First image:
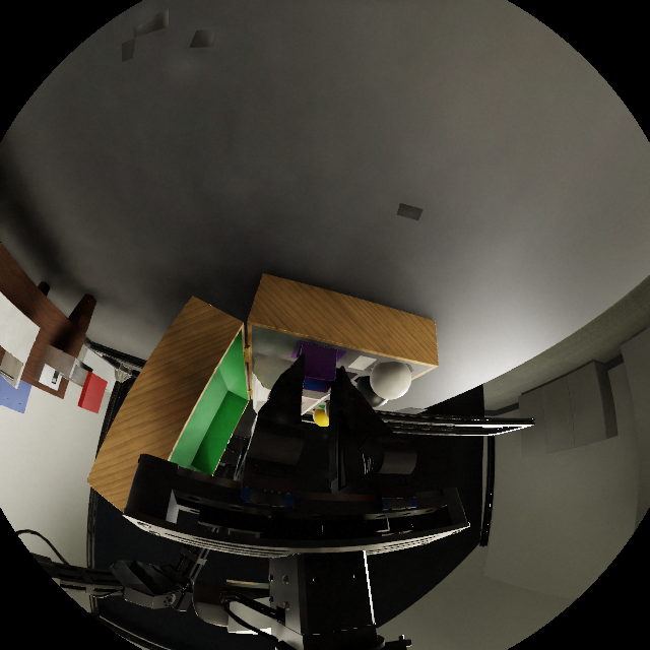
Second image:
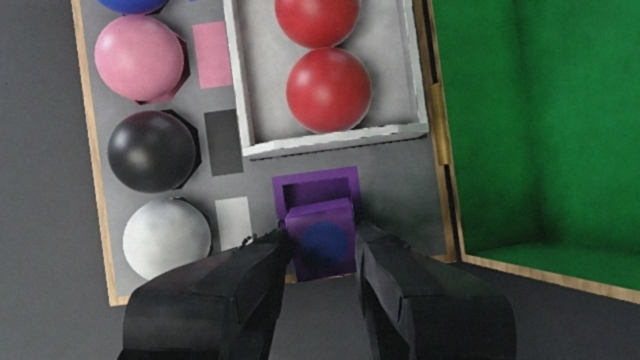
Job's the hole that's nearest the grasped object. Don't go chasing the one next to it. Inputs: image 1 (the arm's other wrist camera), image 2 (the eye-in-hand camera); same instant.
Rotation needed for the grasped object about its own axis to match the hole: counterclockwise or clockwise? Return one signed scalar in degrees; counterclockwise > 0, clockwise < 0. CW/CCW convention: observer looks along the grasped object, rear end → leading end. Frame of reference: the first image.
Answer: -4
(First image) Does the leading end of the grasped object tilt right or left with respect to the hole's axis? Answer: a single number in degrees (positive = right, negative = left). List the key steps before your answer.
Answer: Leading end at (317, 353)
20 mm back along its center line: (313, 382)
If it were straight, that would be at (312, 382)
The difference has a component of 1.0 px right
At about 1.63 px/mm, that's 1.0 / 1.63 = 0.6 mm
Its rear end leans asin(0.6 / 20) = 2° that way, so its leading end points left
Final answer: -2
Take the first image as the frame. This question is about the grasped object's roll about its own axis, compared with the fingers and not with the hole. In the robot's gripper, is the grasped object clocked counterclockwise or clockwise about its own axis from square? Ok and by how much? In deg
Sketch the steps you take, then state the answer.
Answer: Across its leading end, its midline runs from (300, 350) to (333, 356)
Square in the fingers, that would run from (301, 348) to (332, 357)
So it's rolled about 11° counterclockwise
Final answer: Counterclockwise, 11 degrees
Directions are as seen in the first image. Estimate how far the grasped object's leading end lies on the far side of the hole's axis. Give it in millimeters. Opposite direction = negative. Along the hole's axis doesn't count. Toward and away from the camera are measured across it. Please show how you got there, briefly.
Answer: Leading end at (317, 353), hole at (316, 354)
Gap along the axis ≈ 2.0 mm
Pushed straight in, it lands at (317, 350)
Its miss has a component of 3.9 px toward the camera
Scale that way ≈ 0.59 px/mm
Offset = 3.9 / 0.59 = 6.6 mm
Final answer: -6.6
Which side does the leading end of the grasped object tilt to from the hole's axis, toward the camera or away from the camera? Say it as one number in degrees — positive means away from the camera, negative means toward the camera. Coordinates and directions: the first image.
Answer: 5
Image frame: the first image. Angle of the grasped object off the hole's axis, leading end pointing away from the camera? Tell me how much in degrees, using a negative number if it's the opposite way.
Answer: 5
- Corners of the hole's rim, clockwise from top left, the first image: (302, 343), (340, 352), (329, 364), (295, 356)
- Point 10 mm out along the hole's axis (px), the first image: (314, 368)
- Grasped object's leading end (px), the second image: (324, 231)
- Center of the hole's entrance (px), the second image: (319, 214)
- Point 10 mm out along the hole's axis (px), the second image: (319, 216)
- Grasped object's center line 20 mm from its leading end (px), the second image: (324, 243)
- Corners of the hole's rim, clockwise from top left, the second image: (281, 184), (349, 176), (357, 243), (289, 251)
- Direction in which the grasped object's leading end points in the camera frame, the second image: [0.02, -0.09, 1.00]
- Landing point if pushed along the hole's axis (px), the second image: (324, 231)
